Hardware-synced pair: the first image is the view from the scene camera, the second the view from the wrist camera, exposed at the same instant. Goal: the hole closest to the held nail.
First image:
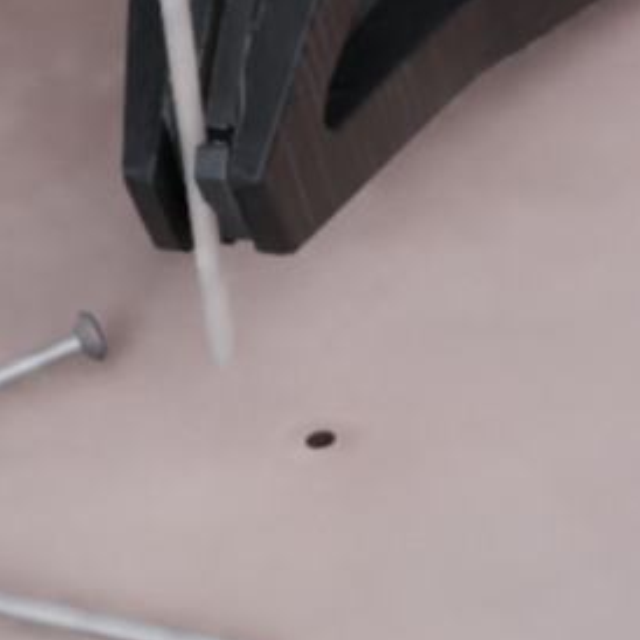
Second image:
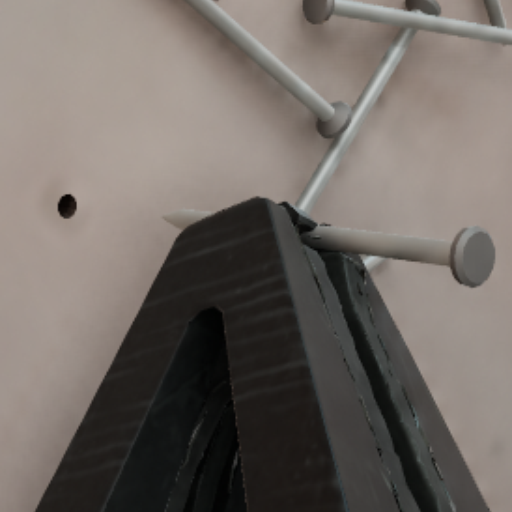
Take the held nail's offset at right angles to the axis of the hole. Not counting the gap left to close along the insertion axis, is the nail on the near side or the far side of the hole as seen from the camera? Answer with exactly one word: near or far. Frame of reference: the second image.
far
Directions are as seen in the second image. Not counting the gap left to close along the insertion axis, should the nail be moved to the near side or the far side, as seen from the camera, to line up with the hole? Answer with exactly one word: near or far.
near
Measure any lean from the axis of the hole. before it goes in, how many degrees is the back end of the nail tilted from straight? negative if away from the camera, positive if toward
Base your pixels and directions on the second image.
+4.7°
